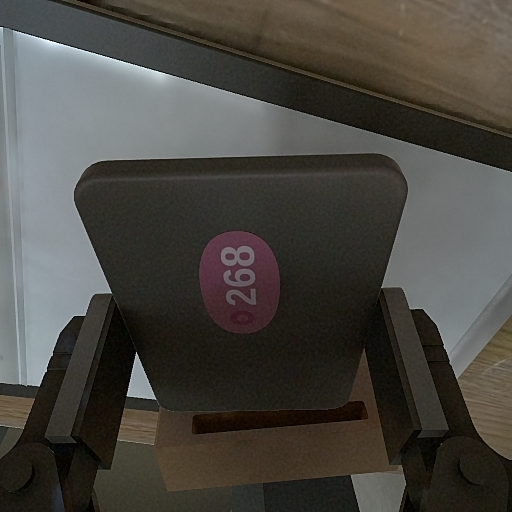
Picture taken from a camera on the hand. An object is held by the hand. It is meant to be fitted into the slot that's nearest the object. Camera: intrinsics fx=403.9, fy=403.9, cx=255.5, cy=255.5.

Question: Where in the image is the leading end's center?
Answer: [254, 403]
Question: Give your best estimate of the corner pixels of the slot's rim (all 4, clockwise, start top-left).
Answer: [192, 415], [363, 400], [369, 419], [191, 434]
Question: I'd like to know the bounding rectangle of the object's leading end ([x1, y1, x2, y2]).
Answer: [169, 392, 340, 413]
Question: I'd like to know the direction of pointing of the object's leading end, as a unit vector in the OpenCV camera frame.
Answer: [0.03, 0.72, 0.70]
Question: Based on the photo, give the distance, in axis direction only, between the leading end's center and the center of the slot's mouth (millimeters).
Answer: 15
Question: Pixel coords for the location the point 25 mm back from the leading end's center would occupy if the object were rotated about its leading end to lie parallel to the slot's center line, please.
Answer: [250, 355]
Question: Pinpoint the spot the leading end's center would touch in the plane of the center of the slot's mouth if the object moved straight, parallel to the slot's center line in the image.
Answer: [256, 426]
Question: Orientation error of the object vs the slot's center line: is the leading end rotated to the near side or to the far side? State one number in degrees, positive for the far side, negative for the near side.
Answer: 9
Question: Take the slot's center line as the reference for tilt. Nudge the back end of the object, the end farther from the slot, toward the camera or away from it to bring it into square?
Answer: Away from it
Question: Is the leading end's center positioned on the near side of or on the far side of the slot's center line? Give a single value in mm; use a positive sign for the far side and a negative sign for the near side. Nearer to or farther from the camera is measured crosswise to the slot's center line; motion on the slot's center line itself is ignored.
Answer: -4
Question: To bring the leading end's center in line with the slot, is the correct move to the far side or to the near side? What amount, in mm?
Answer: 4 mm to the far side
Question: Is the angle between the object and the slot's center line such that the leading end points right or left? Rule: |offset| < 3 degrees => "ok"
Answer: ok
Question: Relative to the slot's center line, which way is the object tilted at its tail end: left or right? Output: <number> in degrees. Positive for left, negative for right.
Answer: -1
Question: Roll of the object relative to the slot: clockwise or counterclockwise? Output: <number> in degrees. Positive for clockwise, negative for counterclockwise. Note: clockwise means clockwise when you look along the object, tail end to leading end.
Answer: 4
